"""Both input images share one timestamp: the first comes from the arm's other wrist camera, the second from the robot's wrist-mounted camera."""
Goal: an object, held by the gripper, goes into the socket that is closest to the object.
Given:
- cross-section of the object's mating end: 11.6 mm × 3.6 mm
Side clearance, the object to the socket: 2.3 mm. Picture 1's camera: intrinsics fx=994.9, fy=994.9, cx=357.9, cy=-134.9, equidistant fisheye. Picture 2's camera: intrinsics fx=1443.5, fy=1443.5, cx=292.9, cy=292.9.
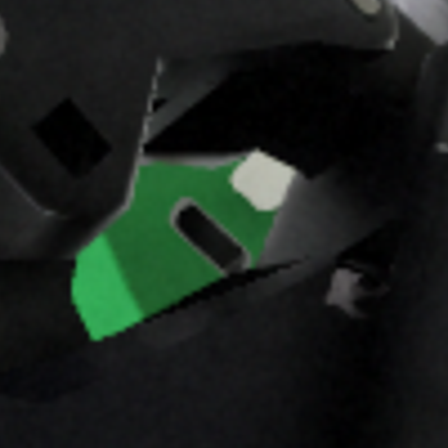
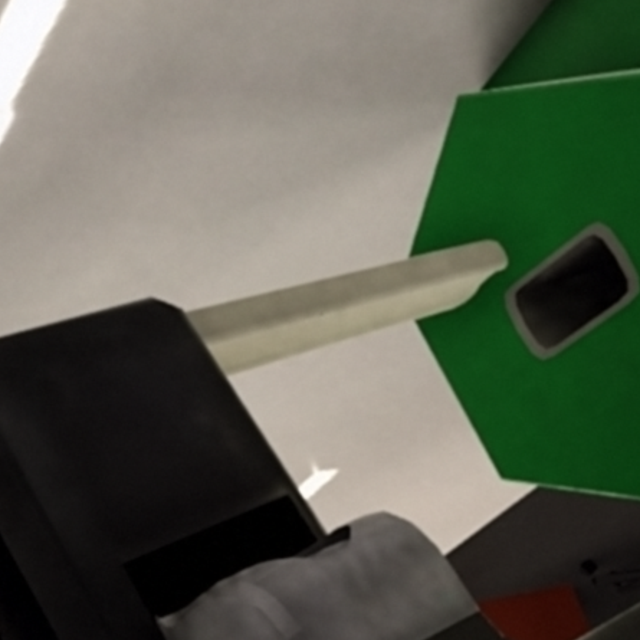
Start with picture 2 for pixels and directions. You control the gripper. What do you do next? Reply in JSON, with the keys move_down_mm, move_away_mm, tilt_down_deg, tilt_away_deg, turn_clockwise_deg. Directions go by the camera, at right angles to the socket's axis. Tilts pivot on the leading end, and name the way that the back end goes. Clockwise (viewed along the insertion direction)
{"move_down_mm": 5.2, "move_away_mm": -3.2, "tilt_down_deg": 0, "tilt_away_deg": 1, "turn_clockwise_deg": 2}

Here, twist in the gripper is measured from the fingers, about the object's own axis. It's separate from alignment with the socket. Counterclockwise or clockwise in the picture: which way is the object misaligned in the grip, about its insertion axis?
clockwise

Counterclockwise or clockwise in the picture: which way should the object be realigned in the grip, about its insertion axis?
counterclockwise
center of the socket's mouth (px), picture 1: [211, 239]
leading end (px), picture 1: [246, 193]
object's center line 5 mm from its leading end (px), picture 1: [263, 181]
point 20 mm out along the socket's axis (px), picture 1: [276, 190]
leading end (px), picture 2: [484, 270]
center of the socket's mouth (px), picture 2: [569, 293]
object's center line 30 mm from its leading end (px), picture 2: [297, 322]
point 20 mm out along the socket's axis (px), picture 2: [458, 327]
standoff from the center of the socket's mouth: 9.7 mm
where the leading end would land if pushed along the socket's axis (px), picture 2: [536, 256]
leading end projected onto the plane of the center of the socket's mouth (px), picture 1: [216, 216]

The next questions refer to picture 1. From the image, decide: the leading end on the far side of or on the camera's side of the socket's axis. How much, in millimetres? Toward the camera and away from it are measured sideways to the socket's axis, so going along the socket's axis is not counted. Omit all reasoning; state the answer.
far side, 5.4 mm
